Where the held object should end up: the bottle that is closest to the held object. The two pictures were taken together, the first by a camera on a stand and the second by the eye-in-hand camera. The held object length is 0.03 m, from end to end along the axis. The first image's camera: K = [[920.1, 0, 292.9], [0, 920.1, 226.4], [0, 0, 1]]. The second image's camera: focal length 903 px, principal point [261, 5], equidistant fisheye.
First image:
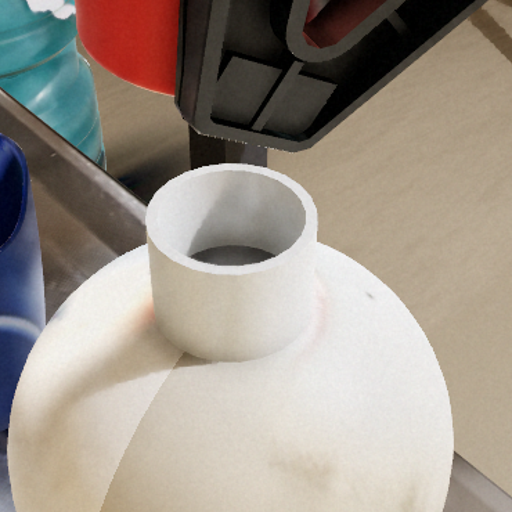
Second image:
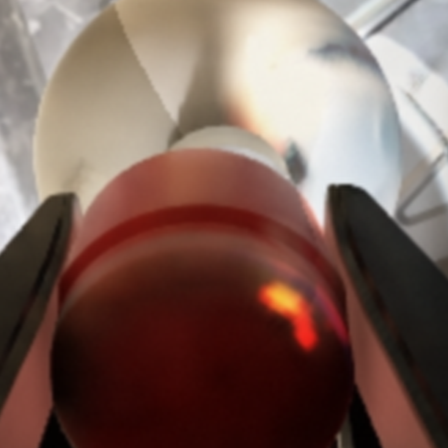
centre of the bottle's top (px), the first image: [232, 215]
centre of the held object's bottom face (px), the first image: [213, 37]
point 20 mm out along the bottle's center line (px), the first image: [230, 83]
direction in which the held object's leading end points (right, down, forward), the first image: [-0.07, 0.77, 0.63]
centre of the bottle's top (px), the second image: [224, 222]
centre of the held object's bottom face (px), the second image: [200, 265]
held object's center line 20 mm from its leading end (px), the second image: [201, 344]
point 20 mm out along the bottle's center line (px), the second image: [229, 267]
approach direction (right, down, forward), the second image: [-0.06, -0.04, 1.00]
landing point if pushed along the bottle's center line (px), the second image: [200, 200]
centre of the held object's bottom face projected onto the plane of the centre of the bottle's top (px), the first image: [219, 237]

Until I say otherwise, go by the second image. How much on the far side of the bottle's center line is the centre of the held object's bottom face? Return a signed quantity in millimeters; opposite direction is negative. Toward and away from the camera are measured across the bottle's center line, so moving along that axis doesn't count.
-3.3

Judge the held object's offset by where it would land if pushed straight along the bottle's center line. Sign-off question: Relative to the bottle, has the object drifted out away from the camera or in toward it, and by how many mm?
In toward the camera, 3.3 mm

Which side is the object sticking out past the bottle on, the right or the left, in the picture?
left

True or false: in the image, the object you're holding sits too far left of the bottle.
True

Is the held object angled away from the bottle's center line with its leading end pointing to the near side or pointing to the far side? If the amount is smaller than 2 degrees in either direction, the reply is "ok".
near side

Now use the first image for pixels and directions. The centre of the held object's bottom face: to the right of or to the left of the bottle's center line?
left

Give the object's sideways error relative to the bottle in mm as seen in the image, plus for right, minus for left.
-1.7 mm
